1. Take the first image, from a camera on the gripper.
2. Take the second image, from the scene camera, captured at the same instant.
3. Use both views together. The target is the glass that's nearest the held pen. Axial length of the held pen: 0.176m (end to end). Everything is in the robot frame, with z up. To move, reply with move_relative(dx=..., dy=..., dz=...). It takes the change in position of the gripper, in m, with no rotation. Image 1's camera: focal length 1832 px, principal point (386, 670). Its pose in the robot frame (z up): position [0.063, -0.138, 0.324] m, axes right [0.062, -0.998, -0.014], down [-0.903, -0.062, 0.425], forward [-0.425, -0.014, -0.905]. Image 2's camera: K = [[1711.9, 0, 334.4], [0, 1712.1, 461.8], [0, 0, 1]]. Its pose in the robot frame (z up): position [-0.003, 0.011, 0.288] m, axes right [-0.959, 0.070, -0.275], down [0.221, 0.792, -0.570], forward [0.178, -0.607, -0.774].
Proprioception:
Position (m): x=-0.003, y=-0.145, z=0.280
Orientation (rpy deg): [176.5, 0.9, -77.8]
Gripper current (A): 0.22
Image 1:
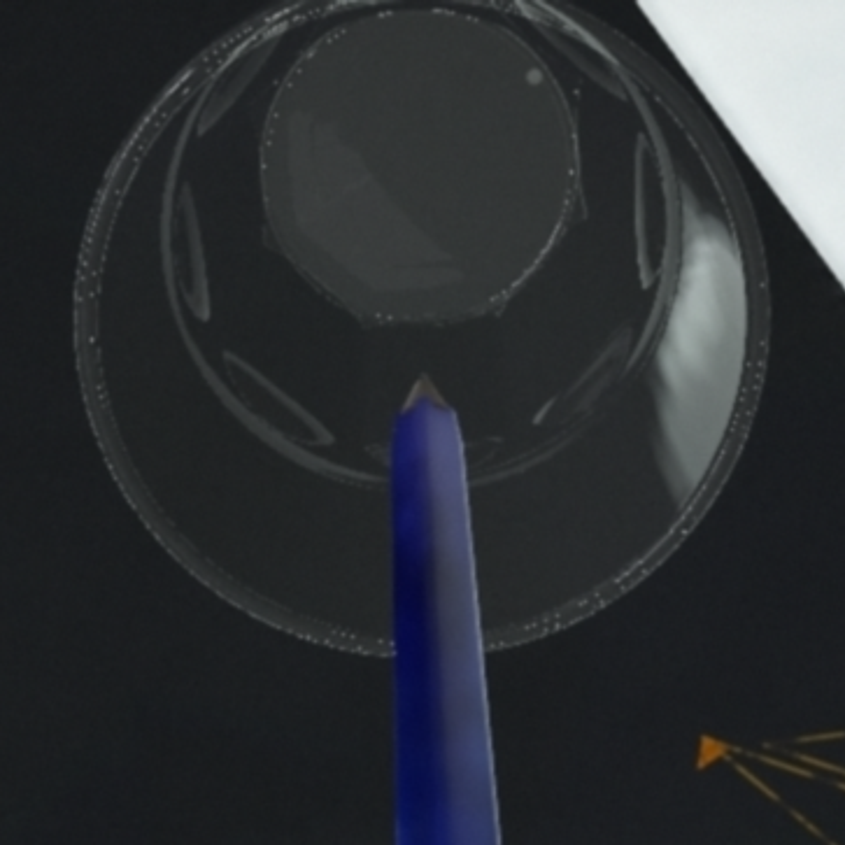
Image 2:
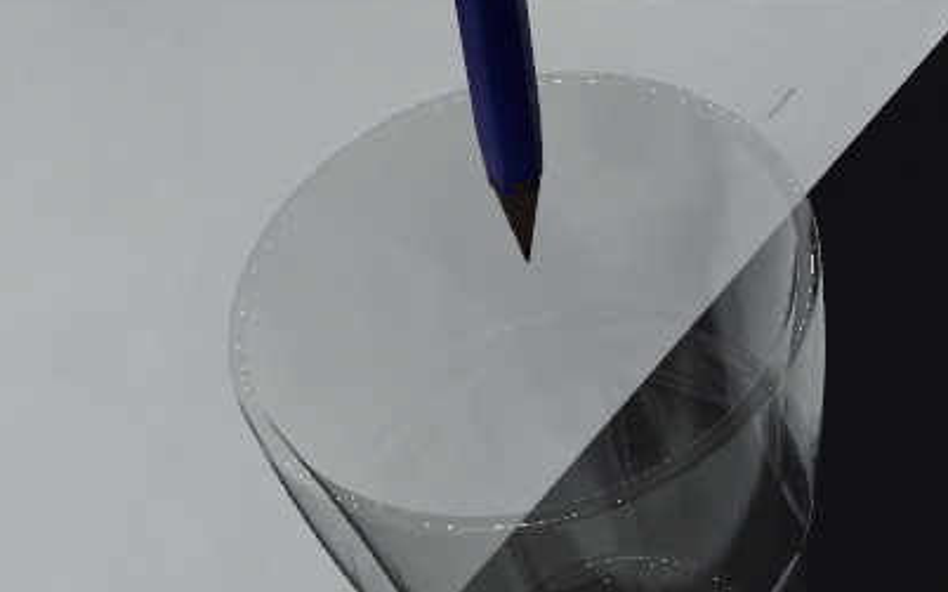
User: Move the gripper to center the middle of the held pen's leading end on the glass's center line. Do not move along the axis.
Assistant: move_relative(dx=0.003, dy=0.000, dz=0.000)
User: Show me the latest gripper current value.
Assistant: 0.22 A
